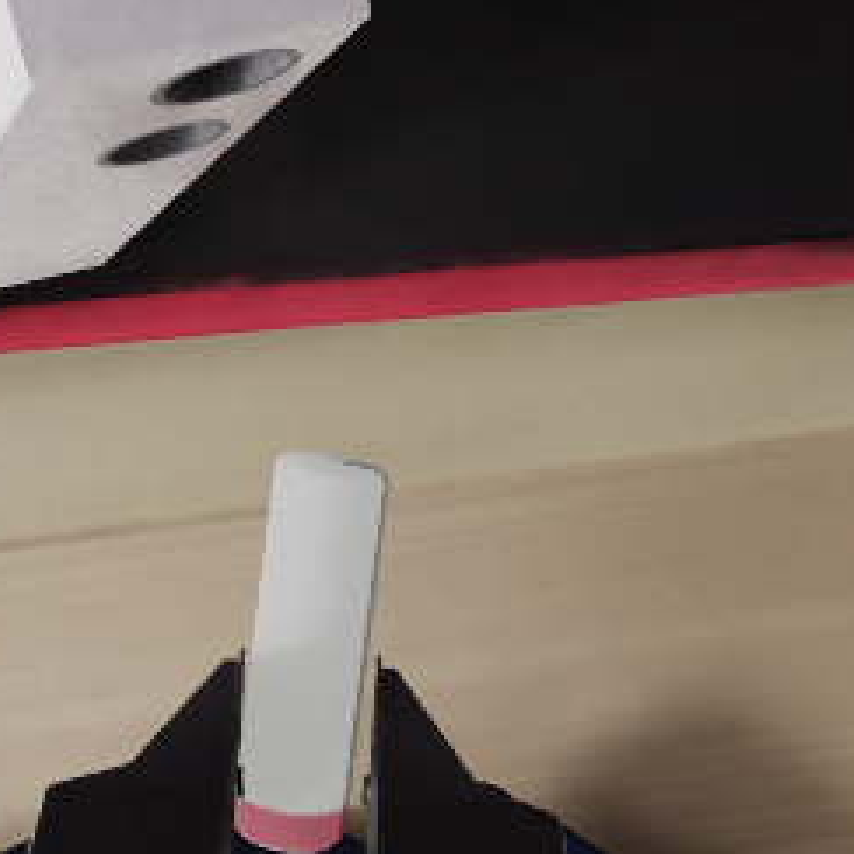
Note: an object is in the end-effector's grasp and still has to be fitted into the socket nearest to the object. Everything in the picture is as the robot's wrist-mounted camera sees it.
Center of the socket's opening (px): [226, 78]
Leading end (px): [333, 454]
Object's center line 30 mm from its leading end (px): [291, 796]
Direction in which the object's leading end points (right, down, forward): [0.12, -0.99, -0.10]
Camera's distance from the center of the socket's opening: 15.4 cm
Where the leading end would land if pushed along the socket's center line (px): [232, 77]
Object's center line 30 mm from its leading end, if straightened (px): [423, 788]

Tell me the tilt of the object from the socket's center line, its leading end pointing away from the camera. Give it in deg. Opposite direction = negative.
0

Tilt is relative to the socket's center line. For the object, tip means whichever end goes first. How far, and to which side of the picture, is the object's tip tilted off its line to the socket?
22° to the right

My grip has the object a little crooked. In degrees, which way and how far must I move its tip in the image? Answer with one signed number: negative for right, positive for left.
22°
